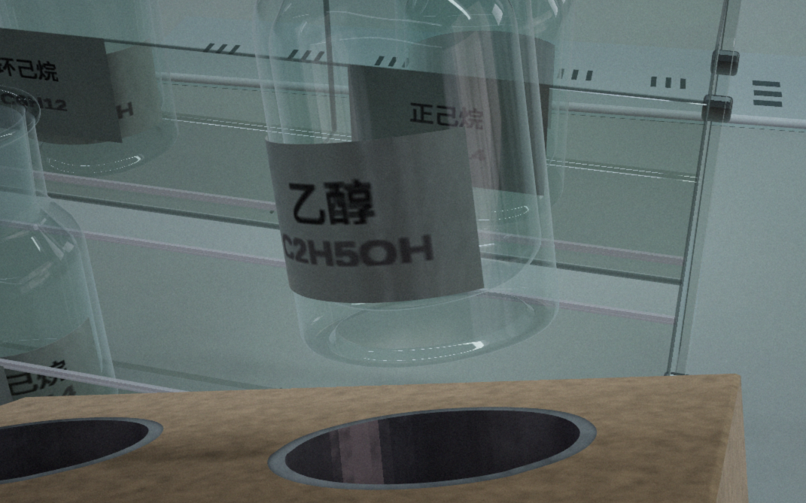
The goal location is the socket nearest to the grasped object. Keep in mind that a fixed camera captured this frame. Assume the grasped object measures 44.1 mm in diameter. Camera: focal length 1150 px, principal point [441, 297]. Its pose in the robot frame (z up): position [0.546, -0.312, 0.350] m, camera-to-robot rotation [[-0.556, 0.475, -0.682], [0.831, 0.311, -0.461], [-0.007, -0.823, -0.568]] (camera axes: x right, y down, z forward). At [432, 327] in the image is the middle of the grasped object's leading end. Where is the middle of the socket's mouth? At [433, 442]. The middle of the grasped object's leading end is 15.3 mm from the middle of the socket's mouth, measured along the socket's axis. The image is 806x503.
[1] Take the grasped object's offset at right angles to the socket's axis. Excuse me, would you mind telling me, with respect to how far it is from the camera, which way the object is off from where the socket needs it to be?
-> Too far from the camera

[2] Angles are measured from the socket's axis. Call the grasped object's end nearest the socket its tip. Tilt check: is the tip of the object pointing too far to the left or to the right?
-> right

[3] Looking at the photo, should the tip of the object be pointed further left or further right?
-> It should be pointed further left.

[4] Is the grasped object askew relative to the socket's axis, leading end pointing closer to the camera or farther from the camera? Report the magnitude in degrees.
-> Farther, 9°

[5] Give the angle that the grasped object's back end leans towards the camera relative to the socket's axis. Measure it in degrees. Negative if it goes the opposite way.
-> 9

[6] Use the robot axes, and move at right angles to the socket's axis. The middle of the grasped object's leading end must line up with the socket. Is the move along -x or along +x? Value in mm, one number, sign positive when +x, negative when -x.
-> 14.0

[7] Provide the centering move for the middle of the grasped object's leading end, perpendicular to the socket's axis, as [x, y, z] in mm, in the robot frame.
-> [14.0, 8.3, 8.8]

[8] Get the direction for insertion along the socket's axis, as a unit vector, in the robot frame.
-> [0.35, 0.33, -0.88]

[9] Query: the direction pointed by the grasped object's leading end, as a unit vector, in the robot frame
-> [0.21, 0.28, -0.94]
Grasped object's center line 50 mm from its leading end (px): [392, 23]
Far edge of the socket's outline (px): [431, 412]
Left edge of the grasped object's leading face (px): [302, 343]
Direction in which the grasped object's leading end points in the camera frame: [0.12, 0.96, 0.26]
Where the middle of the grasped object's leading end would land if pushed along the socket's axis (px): [440, 416]
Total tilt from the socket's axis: 9°
